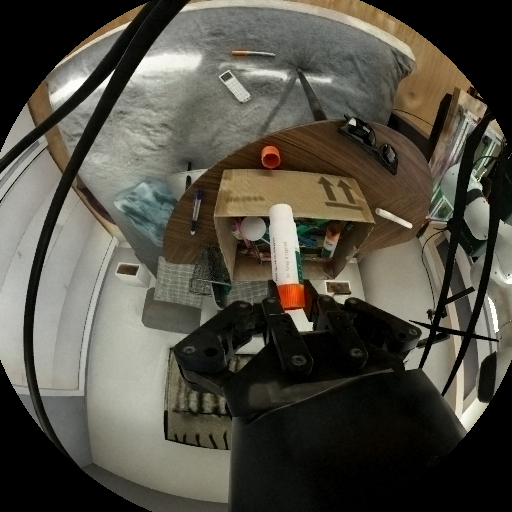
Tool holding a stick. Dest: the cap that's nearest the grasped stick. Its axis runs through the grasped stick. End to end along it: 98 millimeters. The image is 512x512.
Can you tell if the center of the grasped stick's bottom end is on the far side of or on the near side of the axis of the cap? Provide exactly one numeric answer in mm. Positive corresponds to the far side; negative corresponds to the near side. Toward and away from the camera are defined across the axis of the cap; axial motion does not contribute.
-2.0
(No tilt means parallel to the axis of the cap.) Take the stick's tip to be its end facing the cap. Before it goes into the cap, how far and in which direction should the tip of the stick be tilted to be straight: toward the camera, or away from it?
9° away from the camera
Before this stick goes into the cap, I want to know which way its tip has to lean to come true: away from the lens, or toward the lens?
Away from the lens
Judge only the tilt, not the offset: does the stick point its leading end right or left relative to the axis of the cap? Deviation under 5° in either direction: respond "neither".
neither
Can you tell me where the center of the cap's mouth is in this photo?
x=271, y=160
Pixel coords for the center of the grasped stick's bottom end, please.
x=280, y=210
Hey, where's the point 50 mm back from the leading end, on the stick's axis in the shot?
x=285, y=255
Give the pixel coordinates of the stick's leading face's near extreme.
x=279, y=203
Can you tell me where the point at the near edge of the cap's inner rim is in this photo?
x=270, y=153
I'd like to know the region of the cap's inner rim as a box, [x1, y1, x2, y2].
[262, 153, 279, 167]
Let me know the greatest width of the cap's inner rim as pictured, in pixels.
17 px
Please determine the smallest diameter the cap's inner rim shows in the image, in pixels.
14 px
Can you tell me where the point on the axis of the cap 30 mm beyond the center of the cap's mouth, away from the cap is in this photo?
x=272, y=172
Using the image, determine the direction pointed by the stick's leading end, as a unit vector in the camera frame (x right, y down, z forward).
[-0.04, -0.92, 0.38]
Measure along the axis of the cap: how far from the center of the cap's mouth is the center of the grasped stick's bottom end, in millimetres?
Unclear at this size: roughly 78 to 108 mm. A closer look would help.
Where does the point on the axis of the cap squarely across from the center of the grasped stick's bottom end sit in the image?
x=277, y=212
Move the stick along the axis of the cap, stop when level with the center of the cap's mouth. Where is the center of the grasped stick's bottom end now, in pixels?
x=273, y=159
